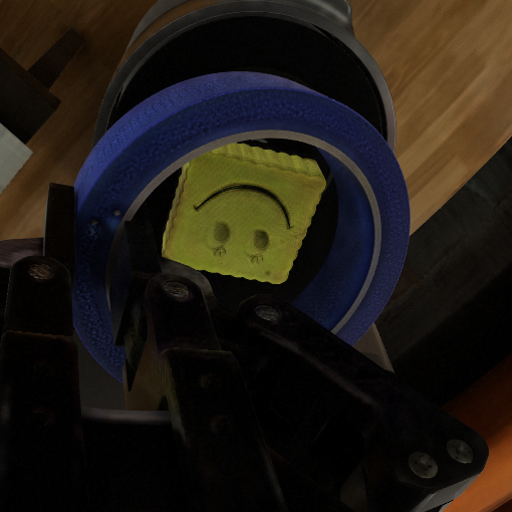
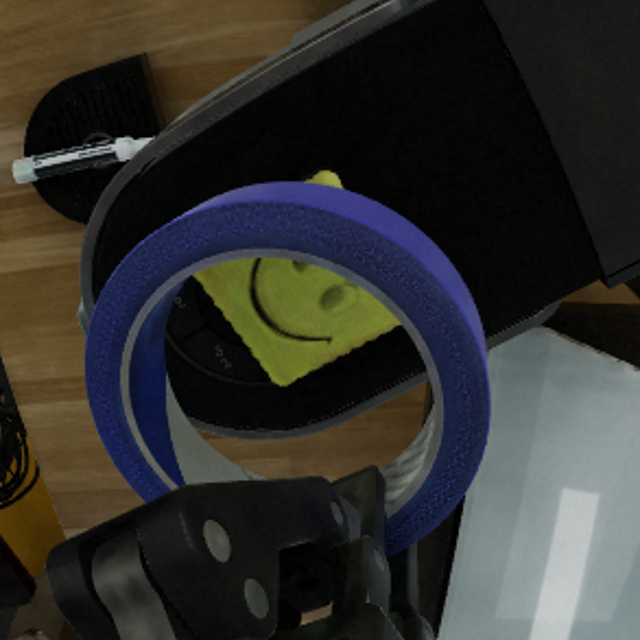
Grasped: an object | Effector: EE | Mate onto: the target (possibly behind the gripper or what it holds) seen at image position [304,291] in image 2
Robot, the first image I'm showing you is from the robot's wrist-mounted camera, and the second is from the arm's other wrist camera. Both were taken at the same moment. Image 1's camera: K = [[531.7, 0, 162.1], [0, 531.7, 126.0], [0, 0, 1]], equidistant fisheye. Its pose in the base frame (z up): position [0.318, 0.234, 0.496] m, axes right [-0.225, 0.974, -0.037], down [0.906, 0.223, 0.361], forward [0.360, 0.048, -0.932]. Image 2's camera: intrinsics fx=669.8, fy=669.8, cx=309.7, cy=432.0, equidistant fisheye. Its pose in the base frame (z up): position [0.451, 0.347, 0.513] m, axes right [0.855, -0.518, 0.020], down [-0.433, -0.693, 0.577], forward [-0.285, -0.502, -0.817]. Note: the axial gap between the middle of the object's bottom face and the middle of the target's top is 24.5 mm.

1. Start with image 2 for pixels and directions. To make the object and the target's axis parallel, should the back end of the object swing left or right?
right

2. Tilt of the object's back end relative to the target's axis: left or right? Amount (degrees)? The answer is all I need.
13 deg left

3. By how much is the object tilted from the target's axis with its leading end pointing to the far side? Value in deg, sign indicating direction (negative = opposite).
4

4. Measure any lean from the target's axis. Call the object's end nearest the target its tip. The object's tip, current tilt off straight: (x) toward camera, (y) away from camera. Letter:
y

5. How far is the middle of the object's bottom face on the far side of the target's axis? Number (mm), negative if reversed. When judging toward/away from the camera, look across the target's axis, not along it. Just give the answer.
13

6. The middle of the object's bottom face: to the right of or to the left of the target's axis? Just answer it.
left

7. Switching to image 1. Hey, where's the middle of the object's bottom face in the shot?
(229, 234)

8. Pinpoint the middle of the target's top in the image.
(242, 223)

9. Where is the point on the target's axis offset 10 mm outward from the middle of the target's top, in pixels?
(245, 237)

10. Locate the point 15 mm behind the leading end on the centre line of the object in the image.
(243, 256)

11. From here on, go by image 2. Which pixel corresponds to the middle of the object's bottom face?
(295, 369)

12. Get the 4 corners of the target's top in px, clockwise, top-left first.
(184, 265), (333, 175), (418, 318), (278, 392)

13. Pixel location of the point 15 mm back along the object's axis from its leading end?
(282, 394)

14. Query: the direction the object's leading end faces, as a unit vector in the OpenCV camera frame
[0.20, -0.50, 0.84]

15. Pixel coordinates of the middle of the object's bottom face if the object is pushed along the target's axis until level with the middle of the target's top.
(295, 329)

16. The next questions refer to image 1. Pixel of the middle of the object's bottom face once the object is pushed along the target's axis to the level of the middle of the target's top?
(224, 197)

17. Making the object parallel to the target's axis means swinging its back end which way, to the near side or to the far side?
far side
